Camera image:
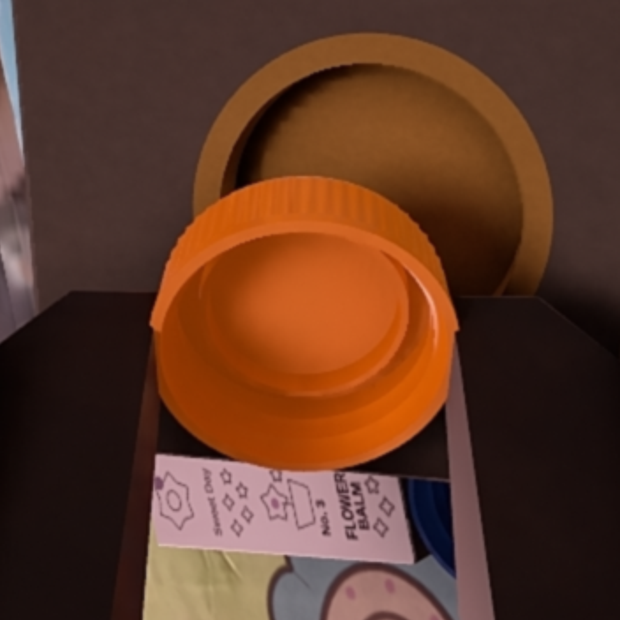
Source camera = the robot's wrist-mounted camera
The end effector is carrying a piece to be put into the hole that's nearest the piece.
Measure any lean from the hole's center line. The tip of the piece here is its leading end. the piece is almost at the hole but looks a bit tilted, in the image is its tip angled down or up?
its tip is angled up.

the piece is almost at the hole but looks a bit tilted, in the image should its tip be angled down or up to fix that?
its tip should be angled down.

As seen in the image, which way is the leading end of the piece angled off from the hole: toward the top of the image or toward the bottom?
top

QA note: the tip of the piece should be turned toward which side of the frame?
Right

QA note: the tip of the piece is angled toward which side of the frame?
Left

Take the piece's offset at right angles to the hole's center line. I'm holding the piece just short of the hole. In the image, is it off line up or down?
down

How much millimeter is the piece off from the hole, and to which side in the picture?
4.5 mm to the left

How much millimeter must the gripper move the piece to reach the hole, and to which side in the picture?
4.5 mm to the right
